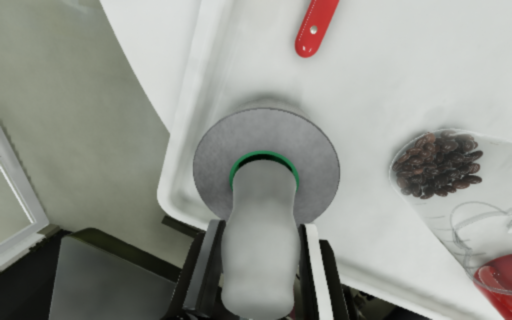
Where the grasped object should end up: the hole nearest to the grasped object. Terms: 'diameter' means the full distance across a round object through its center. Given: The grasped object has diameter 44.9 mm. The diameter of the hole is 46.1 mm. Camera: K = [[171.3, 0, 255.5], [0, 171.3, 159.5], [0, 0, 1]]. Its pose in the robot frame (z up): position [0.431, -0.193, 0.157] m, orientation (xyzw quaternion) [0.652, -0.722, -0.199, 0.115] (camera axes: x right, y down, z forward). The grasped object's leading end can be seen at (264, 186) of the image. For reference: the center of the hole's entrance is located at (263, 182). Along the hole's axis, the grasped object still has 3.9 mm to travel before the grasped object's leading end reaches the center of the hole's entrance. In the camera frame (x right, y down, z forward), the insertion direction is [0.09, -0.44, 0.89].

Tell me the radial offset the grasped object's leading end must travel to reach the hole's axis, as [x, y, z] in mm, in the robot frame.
[0.5, 0.6, 0.0]
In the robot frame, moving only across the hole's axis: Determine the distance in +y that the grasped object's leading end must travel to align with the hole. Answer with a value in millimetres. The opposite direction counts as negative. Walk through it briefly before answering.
Move right ≈ -0.7 mm, along [-0.18, -0.98, 0.00]
Move away from the camera ≈ -0.4 mm, along [-0.98, 0.18, 0.00]
y: -0.7 × -0.98 + -0.4 × 0.18 = 0.6 mm
So: 0.6
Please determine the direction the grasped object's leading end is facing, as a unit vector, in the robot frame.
[0.10, 0.00, -0.99]
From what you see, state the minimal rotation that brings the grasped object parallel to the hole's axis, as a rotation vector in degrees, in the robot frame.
[0, 6, 0]
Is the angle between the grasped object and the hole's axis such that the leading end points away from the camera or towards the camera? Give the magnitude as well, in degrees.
Towards, 6°
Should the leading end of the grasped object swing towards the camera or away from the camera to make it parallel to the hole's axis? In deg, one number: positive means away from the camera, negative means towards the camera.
6
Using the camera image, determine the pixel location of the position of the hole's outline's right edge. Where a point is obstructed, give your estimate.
(295, 185)
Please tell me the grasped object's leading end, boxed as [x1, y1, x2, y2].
[233, 159, 295, 208]
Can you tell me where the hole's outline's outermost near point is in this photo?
(266, 154)
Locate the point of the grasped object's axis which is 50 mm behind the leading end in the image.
(259, 256)
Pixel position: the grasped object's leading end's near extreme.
(266, 159)
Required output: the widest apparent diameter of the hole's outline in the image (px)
63 px
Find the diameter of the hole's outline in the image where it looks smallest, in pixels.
53 px
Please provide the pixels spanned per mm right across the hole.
1.4
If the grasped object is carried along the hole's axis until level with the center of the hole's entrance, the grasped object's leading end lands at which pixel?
(264, 183)
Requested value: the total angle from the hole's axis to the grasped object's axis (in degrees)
6°
